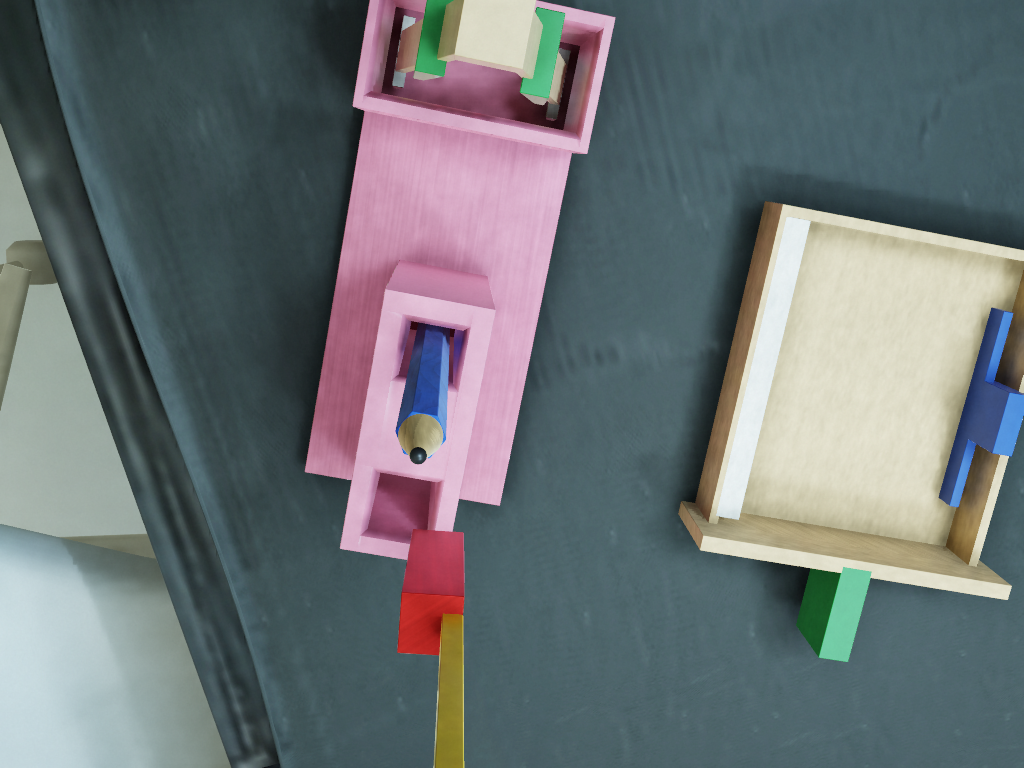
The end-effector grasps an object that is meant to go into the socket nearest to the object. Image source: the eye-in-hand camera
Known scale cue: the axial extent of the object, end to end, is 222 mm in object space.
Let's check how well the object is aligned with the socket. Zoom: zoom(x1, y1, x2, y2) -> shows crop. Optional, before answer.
zoom(280, 390, 530, 640)
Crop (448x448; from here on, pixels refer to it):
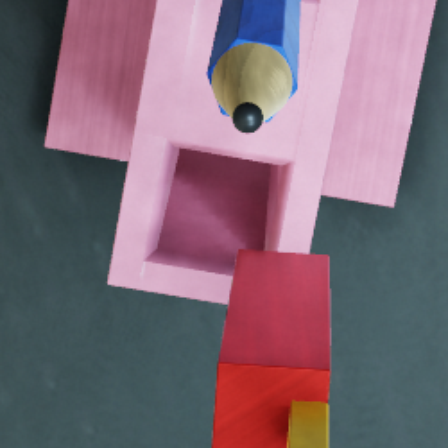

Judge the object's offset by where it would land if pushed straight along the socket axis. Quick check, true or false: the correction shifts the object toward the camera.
True

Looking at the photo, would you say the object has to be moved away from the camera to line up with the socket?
No

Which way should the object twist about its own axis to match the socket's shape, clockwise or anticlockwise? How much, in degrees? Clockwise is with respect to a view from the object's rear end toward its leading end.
Clockwise, 6 degrees

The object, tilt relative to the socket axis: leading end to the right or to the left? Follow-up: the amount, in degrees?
Right, 1 degree

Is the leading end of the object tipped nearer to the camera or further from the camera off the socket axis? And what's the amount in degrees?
Further, 5 degrees

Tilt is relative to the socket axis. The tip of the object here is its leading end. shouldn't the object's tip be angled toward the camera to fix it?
yes
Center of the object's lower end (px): [280, 296]
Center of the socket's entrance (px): [218, 210]
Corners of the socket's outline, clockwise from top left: [167, 140], [291, 162], [269, 279], [146, 258]
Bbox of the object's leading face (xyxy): [230, 248, 329, 344]
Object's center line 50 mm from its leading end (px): [272, 396]
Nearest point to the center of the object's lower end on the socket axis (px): [210, 264]
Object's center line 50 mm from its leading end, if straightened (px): [273, 429]
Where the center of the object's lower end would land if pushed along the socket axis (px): [282, 240]
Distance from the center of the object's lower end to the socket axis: 12.5 mm
